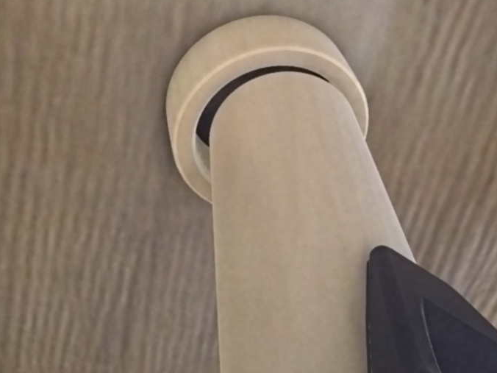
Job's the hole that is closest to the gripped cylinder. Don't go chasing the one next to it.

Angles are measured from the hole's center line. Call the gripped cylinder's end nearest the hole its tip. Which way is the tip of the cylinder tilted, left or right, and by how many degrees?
Right, 5 degrees
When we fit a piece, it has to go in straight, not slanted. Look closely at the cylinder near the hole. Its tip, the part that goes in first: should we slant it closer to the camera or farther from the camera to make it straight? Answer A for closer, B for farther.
A
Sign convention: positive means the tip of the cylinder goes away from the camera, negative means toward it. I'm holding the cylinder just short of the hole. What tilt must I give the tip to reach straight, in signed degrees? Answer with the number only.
-6
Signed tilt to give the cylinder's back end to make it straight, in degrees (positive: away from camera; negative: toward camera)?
+6°
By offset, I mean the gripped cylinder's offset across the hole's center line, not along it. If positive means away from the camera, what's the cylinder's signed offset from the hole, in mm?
-2.1 mm
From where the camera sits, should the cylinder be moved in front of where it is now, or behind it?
behind
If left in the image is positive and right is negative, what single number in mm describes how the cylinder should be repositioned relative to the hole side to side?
+1.7 mm
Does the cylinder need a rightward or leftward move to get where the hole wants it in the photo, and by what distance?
Leftward, 1.7 mm
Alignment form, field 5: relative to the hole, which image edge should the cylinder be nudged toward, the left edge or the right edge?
Left edge
